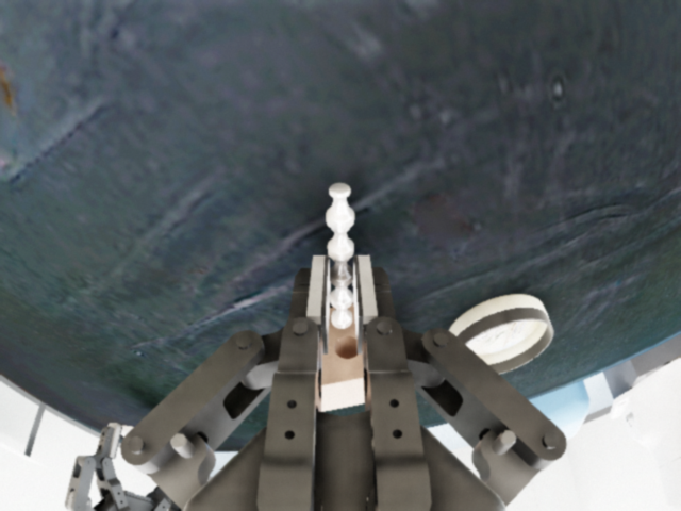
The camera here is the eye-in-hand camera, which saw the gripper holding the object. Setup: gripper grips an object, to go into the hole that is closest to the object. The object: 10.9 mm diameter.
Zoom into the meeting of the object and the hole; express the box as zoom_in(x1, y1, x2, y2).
zoom_in(270, 240, 410, 380)
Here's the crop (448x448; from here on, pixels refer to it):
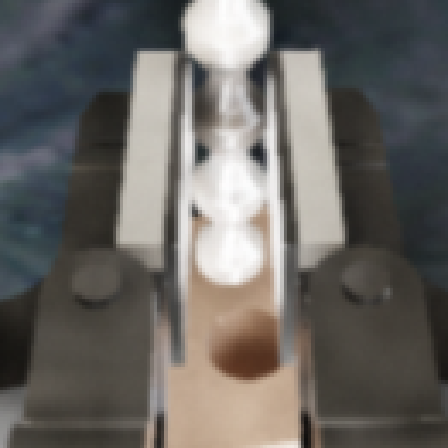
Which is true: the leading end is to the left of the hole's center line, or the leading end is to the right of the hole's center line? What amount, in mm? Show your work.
Leading end at x=230, y=258, hole at x=247, y=343
Gap along the axis ≈ 5.1 mm
Pushed straight in, it lands at x=230, y=275
Its miss has a component of 19.5 px to the left
Scale that way ≈ 6.16 px/mm
Offset = 19.5 / 6.16 = 3.2 mm
So: 3.2 mm left
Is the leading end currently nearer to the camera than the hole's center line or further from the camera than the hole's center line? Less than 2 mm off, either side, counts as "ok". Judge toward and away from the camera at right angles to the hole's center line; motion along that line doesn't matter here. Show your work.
Leading end at x=230, y=258, hole at x=247, y=343
Gap along the axis ≈ 5.1 mm
Pushed straight in, it lands at x=230, y=275
Its miss has a component of 67.4 px further from the camera
Scale that way ≈ 5.08 px/mm
Offset = 67.4 / 5.08 = 13.3 mm
So: further
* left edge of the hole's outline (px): x=204, y=342
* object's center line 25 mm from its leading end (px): x=228, y=158
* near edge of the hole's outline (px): x=247, y=380
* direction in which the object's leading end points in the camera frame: [0.01, 0.73, 0.69]
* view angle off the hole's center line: 31°
